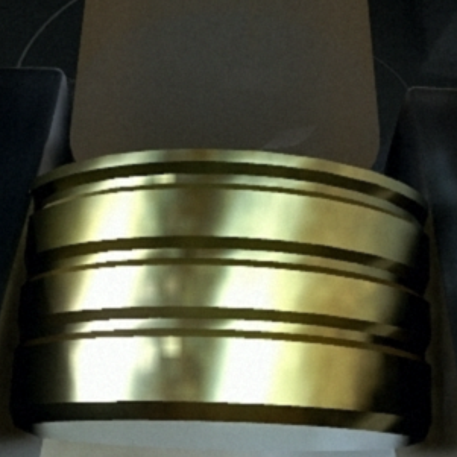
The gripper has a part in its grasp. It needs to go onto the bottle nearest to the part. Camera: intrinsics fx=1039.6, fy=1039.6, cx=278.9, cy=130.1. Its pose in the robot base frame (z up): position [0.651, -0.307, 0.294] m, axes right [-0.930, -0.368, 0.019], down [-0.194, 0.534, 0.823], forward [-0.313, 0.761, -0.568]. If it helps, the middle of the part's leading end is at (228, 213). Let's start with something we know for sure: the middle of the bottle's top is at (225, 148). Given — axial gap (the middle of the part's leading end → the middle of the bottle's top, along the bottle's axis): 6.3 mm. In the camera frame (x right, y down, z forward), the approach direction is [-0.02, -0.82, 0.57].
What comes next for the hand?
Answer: Tilt the part's rear end 14° toward the camera, pivoting on its leading end. Then push it straight on.
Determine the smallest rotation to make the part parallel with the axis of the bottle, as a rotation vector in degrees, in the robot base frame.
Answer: [14, 3, 0]
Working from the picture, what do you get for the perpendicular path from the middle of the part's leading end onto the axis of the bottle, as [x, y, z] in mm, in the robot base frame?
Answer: [0.1, 0.6, 0.0]
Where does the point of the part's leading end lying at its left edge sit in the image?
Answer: (25, 205)
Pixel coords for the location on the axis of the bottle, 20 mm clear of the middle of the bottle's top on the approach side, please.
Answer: (222, 388)
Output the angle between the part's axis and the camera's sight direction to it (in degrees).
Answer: 74
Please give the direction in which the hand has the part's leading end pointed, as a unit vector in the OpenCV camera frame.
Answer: [0.03, -0.94, 0.35]
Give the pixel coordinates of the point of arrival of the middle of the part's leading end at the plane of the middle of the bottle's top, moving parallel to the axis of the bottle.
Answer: (229, 145)
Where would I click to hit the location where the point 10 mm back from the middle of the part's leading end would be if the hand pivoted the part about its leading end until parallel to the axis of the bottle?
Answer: (227, 335)
